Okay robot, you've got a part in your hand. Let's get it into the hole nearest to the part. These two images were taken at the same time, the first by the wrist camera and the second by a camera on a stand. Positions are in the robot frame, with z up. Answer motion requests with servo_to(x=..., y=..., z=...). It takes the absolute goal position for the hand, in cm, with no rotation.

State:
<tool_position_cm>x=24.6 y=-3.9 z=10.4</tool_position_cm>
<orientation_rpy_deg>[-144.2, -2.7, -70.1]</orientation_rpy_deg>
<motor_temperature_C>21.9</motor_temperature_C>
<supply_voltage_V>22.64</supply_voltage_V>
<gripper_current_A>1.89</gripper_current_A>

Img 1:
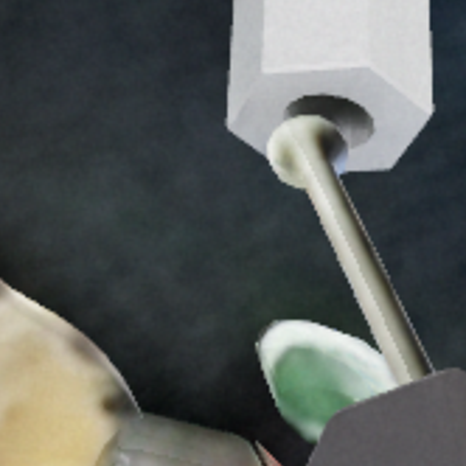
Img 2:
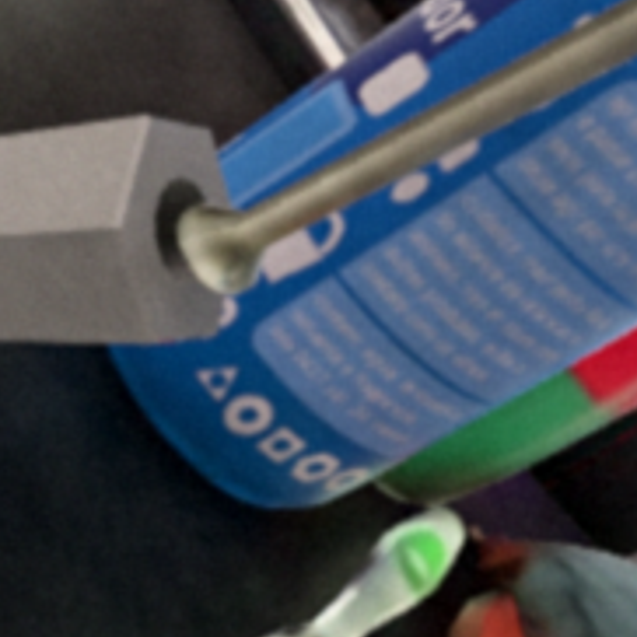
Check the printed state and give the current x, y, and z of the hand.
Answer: x=24.6 y=-3.9 z=10.4
